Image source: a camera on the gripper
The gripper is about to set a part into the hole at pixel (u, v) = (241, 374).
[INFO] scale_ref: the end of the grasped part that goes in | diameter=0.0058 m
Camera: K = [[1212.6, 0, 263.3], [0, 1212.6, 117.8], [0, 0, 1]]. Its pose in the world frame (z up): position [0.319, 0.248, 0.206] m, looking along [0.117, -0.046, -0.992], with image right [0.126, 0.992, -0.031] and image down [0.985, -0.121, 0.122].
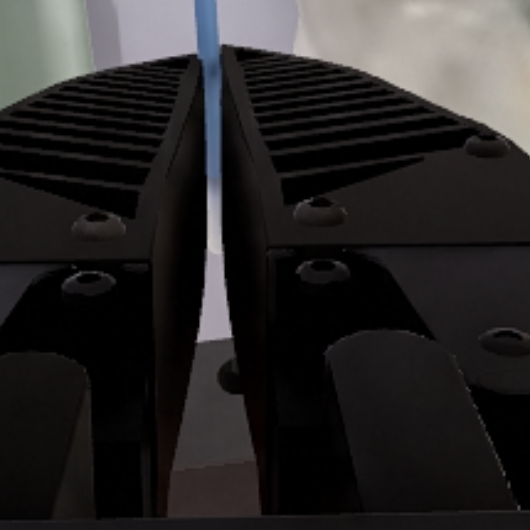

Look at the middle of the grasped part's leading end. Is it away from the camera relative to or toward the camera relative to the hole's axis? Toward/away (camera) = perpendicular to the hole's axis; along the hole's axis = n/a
Away
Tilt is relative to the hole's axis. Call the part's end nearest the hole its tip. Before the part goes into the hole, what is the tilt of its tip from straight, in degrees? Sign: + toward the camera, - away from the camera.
-5°
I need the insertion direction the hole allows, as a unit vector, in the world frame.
[0.86, 0.00, -0.51]
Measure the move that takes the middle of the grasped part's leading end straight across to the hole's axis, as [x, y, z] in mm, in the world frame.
[3.9, 0.2, 6.6]
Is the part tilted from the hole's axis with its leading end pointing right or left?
Left
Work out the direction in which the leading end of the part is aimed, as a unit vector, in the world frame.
[0.82, -0.10, -0.56]
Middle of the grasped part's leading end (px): (221, 248)
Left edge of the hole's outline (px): (217, 380)
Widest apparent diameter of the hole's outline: 50 px
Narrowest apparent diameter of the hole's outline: 38 px
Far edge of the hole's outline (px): (238, 356)
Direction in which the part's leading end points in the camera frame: [0.03, 0.75, 0.66]
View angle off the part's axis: 43 degrees
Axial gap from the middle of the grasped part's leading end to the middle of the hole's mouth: 16.5 mm
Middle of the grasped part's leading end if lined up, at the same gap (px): (224, 289)
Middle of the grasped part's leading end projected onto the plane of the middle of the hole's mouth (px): (239, 333)
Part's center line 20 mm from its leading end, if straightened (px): (198, 129)
